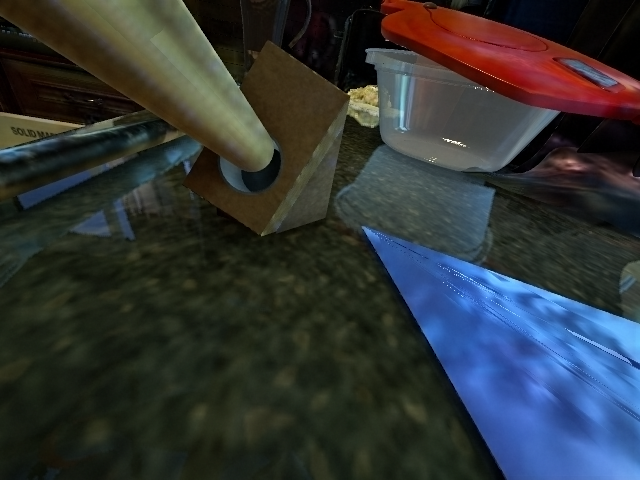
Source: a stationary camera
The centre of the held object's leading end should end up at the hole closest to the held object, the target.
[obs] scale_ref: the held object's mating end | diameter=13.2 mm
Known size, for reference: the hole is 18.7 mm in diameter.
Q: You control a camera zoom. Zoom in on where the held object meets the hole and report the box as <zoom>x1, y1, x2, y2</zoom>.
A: <zoom>150, 60, 340, 250</zoom>
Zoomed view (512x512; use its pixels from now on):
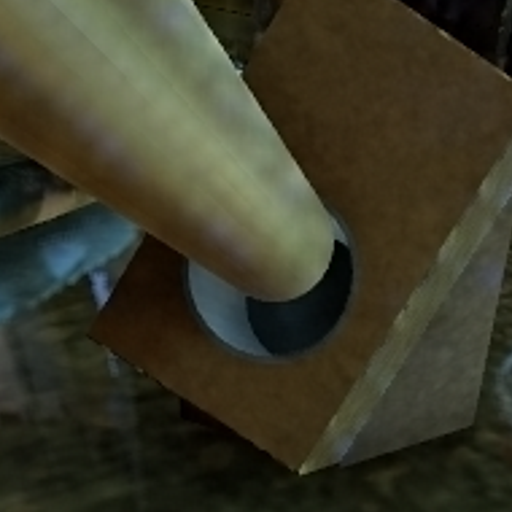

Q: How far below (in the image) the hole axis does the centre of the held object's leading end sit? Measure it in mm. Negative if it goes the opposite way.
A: -2.7

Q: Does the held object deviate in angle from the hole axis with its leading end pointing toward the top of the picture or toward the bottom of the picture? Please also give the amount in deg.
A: down, 1°

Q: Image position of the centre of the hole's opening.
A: (270, 272)

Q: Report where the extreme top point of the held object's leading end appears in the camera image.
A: (276, 182)

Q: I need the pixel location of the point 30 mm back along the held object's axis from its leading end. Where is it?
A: (151, 125)

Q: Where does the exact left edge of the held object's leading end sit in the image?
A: (218, 244)

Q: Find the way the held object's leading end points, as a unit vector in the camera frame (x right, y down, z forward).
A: [0.02, -0.08, 1.00]

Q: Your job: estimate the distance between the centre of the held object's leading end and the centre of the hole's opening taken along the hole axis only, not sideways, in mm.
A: 1.8 mm

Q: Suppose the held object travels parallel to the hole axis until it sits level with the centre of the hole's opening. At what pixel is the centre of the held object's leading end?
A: (281, 247)

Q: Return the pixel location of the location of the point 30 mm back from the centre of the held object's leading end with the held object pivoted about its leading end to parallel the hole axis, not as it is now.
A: (153, 131)
